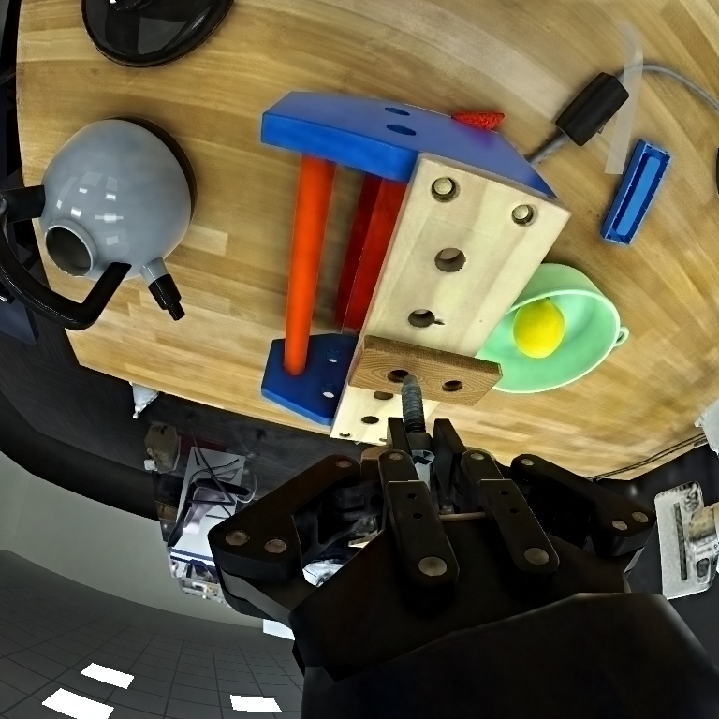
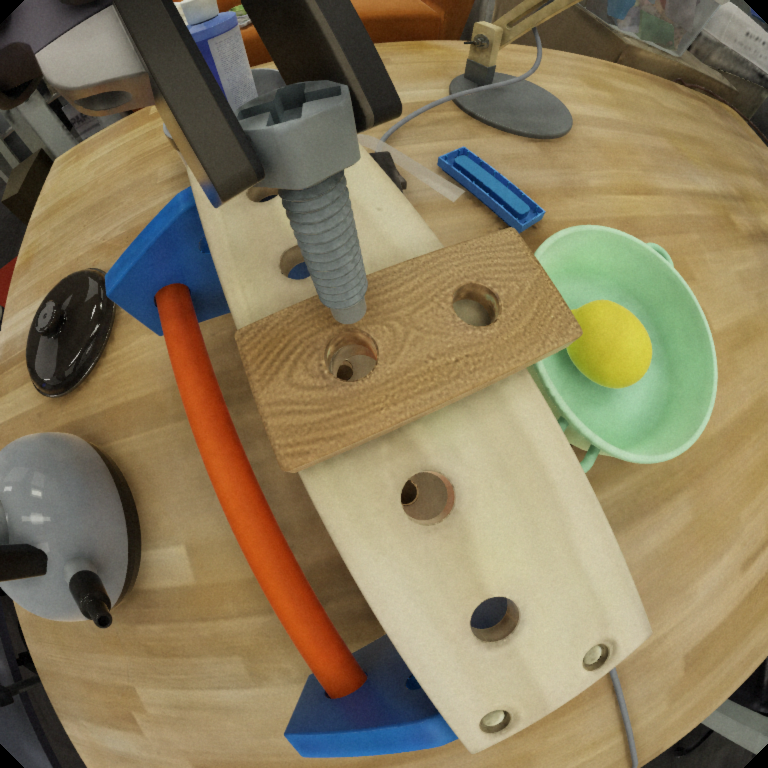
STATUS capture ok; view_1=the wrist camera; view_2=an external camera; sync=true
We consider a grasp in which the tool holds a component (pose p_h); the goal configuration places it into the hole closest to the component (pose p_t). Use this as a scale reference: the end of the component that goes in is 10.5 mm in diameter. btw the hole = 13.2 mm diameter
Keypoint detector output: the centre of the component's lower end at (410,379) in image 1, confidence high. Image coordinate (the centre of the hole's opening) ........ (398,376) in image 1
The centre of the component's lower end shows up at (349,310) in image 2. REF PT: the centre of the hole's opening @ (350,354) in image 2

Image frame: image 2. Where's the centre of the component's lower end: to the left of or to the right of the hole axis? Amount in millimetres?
Right, 2.0 mm
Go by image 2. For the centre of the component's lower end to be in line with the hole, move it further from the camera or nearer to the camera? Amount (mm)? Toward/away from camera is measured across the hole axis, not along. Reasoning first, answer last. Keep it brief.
Image 2: leading end at (349,310), hole at (350,354)
Image 1: leading end at (410,379), hole at (398,376)
Let g be the gap along the axis, d the offset away from image 2's camera, and s the offset to the right in image 2
s ≈ 2.0 mm
In image 2 it looks 10.2 mm out along the axis: 0.35 g + 0.93 d - 0.03 s = 10.2
In image 1 it looks 1.8 mm out along the axis: 0.83 g - 0.47 d + 0.3 s = 1.8
Solving: g = 6.3 mm, d = 8.6 mm
So: Nearer, 8.6 mm
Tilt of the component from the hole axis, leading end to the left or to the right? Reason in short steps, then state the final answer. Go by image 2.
Leading end at (349,310)
50 mm back along its center line: (291,114)
If it were straight, that would be at (318,134)
The difference has a component of 24.1 px to the left
At about 7.61 px/mm, that's 24.1 / 7.61 = 3.2 mm
Its back end leans asin(3.2 / 50) = 4° that way, so its leading end points to the right
So: Right
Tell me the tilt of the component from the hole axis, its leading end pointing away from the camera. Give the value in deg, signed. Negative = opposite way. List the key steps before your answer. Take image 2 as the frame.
Leading end at (349,310)
50 mm back along its center line: (291,114)
If it were straight, that would be at (318,134)
The difference has a component of 29.6 px further from the camera
At about 3.68 px/mm, that's 29.6 / 3.68 = 8.0 mm
Its back end leans asin(8.0 / 50) = 9° that way, so its leading end points nearer to the camera
So: -9
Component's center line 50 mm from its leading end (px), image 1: (416,455)
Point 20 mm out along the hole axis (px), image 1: (399,406)
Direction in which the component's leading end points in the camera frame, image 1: [0.03, -0.69, 0.73]
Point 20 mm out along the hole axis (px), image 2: (341,319)
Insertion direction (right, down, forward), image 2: [0.00, 0.27, 0.96]
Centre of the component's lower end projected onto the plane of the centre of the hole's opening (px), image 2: (351,322)
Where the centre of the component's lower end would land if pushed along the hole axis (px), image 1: (409,370)
